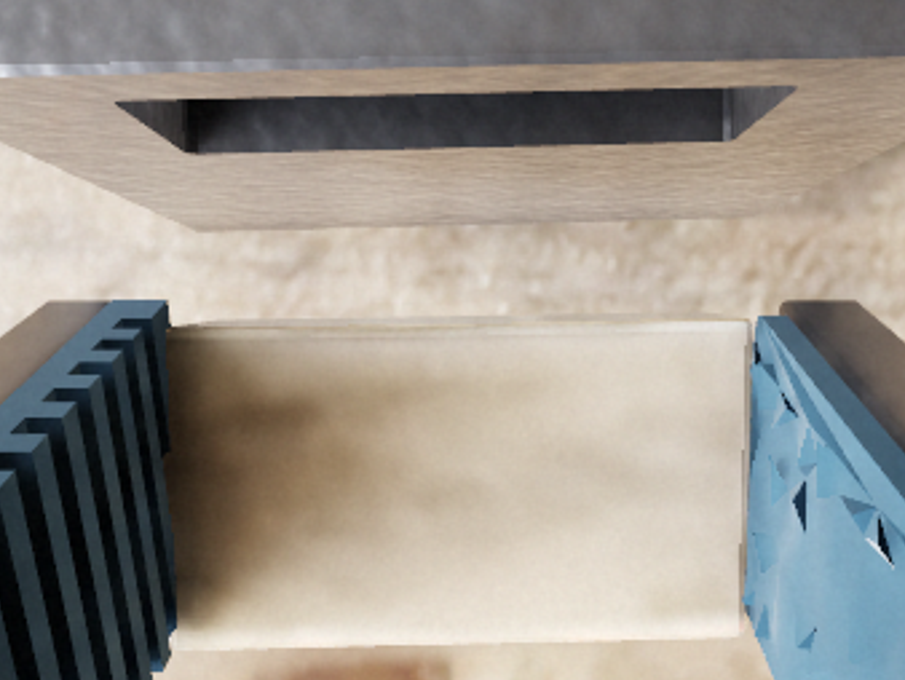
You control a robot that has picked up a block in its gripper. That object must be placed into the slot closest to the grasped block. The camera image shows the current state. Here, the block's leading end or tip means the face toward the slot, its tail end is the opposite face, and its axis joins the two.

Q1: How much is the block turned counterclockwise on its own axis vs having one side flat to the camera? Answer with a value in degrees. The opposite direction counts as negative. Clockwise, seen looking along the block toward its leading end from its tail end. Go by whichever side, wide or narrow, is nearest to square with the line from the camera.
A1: +3
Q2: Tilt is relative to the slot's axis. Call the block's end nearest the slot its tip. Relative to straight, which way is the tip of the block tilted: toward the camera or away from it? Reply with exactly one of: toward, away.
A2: toward
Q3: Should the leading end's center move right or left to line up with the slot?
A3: right
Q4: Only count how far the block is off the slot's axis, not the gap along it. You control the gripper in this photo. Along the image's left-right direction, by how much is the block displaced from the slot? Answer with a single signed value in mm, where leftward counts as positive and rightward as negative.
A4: +0.7 mm
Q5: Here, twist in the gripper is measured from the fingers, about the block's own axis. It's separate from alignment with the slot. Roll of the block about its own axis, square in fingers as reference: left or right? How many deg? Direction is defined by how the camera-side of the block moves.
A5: left, 1 degree
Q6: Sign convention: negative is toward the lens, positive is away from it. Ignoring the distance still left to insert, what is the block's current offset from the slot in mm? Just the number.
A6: 3.0
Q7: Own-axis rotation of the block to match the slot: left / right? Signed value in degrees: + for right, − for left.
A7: +2
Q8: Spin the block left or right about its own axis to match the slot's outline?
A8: right
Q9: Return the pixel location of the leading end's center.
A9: (457, 317)
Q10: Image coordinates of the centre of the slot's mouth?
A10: (460, 123)
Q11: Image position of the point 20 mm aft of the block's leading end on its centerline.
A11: (464, 561)
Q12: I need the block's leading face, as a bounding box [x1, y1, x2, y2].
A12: [151, 308, 755, 328]
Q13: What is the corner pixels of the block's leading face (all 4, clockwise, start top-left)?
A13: (151, 328), (210, 319), (712, 308), (755, 315)
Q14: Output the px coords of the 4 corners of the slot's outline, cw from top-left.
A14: (110, 100), (801, 85), (734, 141), (186, 154)
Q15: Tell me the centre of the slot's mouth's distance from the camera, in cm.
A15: 7.8 cm
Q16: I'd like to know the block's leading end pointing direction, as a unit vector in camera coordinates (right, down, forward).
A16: [-0.02, -0.99, -0.12]
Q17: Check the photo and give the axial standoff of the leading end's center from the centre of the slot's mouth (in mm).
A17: 14.6 mm
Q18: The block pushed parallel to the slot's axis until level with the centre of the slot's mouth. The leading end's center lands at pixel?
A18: (452, 132)
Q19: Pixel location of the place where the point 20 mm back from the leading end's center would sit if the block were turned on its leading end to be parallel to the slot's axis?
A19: (465, 566)
